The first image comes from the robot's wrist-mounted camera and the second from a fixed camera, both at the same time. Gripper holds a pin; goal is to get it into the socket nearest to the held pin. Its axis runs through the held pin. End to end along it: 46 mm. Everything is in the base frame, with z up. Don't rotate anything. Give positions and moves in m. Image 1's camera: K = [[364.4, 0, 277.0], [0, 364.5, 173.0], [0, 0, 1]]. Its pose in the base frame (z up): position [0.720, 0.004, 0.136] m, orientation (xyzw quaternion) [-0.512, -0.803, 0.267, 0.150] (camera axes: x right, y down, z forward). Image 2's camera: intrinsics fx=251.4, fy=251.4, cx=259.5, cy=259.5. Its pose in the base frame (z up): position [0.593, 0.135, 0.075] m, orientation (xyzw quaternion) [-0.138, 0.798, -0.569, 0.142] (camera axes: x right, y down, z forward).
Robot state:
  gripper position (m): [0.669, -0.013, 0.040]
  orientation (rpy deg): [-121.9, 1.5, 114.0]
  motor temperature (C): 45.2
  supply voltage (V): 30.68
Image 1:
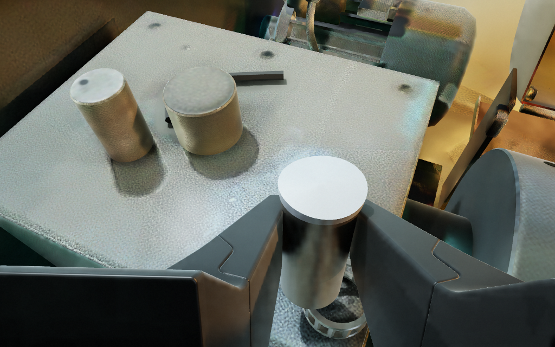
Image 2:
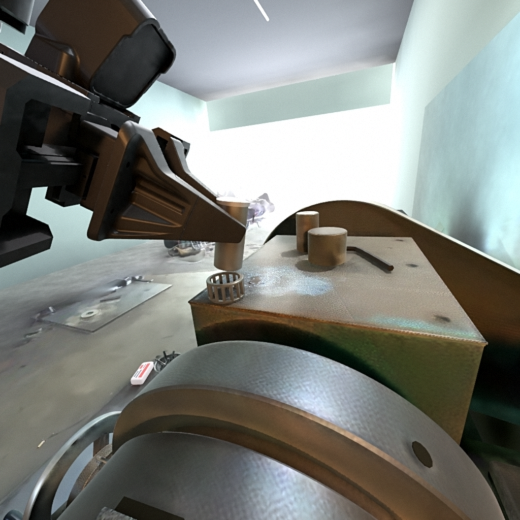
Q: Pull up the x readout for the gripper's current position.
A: 0.669
